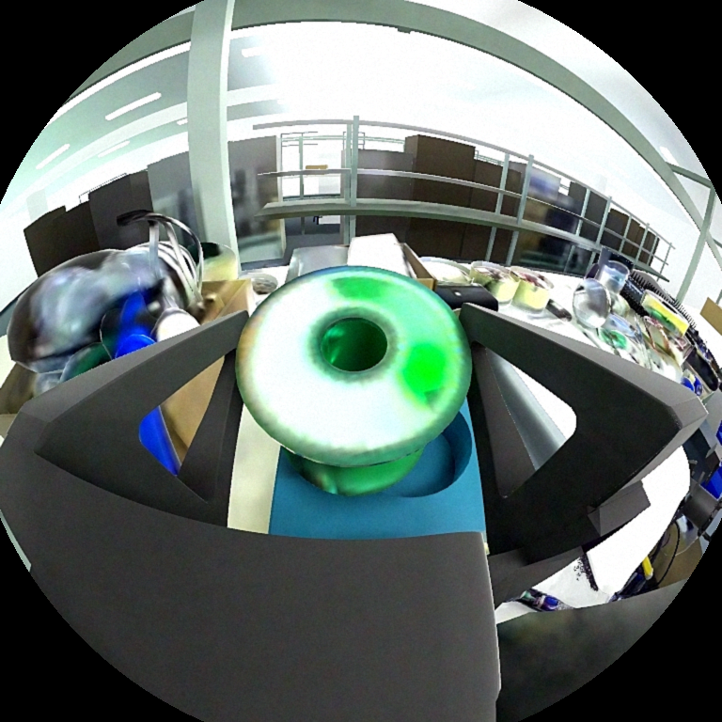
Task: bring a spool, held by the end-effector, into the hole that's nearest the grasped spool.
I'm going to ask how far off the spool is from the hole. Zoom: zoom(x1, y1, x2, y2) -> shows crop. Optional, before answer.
zoom(130, 240, 490, 600)
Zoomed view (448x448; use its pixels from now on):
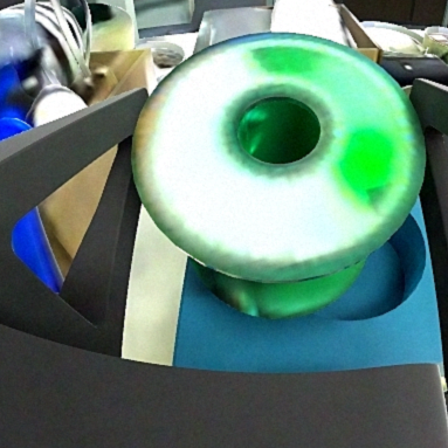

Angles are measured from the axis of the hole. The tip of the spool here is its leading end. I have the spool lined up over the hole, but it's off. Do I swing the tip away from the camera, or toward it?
Toward the camera.

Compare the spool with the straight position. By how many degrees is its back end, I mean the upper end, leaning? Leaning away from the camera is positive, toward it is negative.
-16.1°

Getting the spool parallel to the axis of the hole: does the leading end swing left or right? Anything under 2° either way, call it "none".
Right

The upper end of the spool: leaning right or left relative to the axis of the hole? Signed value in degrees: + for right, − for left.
+2.5

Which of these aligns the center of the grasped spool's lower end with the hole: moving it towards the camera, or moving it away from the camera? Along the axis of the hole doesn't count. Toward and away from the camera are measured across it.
Away

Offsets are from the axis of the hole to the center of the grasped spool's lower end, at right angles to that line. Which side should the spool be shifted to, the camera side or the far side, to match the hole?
The far side, 7.2 mm.

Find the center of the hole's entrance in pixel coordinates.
(345, 240)

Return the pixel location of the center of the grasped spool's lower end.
(278, 226)

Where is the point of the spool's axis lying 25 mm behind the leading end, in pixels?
(278, 203)

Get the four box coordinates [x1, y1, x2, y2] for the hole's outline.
[259, 179, 425, 320]

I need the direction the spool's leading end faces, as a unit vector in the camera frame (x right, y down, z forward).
[-0.03, 0.54, 0.84]

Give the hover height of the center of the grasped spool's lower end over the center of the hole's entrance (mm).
13.0

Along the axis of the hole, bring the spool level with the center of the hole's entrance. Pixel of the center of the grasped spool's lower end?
(277, 242)
